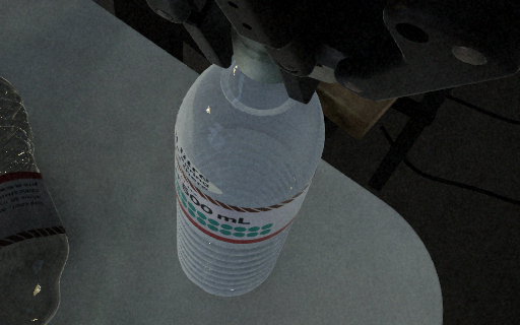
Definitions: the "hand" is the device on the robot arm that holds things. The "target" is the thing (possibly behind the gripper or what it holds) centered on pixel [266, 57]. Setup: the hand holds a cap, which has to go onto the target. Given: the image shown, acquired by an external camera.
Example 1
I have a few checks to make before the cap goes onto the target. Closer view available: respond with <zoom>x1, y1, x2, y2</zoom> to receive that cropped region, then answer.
<zoom>220, 0, 370, 150</zoom>
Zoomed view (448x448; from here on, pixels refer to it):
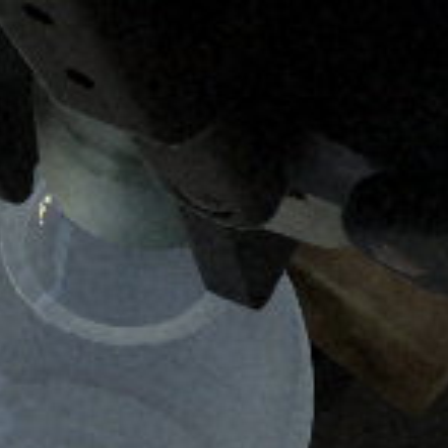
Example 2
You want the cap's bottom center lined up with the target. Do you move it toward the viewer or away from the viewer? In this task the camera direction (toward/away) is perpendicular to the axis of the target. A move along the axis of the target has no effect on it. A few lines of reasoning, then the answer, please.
Bottom at (157, 149), target at (137, 171)
Gap along the axis ≈ 3.1 mm
Pushed straight on, it lands at (153, 167)
Its miss has a component of 7.4 px away from the viewer
Scale that way ≈ 6.62 px/mm
Offset = 7.4 / 6.62 = 1.1 mm
Answer: toward
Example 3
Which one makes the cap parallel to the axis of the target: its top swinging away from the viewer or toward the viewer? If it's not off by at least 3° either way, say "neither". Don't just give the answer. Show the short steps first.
Bottom at (157, 149)
10 mm back along its center line: (157, 95)
If it were straight, that would be at (170, 90)
The difference has a component of 7.3 px toward the viewer
At about 6.81 px/mm, that's 7.3 / 6.81 = 1.1 mm
Its top leans asin(1.1 / 10) = 6° that way, so its bottom points away from the viewer
Answer: away
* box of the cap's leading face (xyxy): [39, 54, 275, 250]
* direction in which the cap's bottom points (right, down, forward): [0.02, 0.42, 0.91]
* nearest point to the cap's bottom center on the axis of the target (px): (141, 154)
